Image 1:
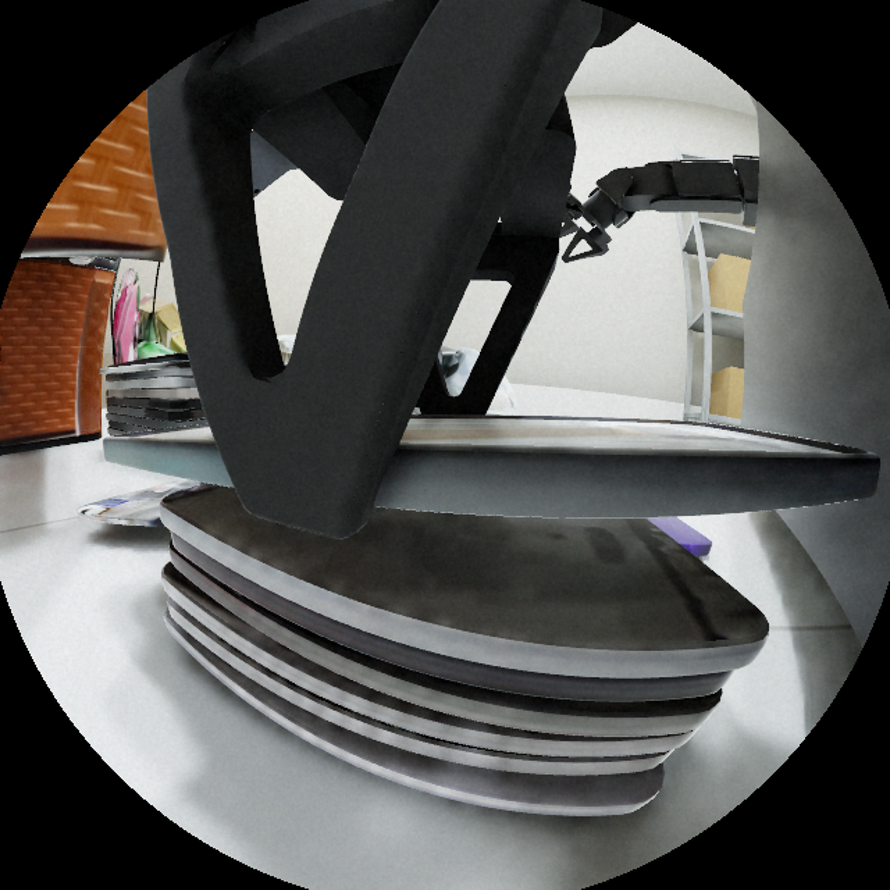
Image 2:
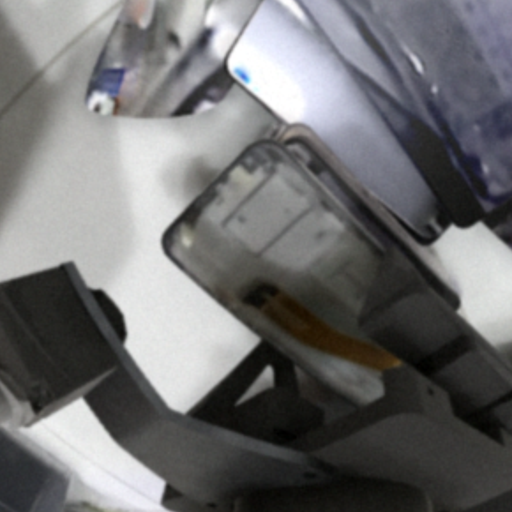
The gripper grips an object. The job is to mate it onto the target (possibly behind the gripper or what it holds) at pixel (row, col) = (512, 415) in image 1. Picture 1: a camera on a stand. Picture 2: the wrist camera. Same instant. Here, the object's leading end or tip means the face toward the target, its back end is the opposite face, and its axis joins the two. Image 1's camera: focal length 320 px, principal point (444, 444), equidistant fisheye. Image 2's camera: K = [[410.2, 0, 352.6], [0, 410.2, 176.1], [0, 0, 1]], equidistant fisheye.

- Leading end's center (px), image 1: (428, 449)
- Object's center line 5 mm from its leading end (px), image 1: (428, 426)
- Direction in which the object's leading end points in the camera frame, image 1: [0.01, 0.99, 0.13]
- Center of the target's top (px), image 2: (338, 283)
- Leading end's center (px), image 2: (338, 310)
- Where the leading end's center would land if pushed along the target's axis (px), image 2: (337, 289)
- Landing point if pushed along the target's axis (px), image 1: (423, 519)
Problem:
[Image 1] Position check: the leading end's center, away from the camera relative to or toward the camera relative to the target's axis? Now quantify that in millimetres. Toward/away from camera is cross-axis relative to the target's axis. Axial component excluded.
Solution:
Toward, 3.8 mm
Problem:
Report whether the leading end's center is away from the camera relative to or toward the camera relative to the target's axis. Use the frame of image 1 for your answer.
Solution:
Toward
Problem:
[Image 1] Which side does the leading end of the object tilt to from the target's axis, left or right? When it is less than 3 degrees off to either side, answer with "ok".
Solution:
Right
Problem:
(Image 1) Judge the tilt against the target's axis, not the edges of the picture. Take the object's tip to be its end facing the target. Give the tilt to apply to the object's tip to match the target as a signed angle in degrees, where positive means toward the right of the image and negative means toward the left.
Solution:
-5°
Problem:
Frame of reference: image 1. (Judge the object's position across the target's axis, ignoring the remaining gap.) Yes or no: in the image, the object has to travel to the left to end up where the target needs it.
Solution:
Yes
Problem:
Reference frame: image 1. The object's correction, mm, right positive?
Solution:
-1.9 mm
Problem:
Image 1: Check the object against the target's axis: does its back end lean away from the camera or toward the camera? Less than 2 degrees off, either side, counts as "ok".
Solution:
ok
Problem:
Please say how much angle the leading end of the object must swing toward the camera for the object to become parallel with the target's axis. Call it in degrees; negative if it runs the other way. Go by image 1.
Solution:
-1
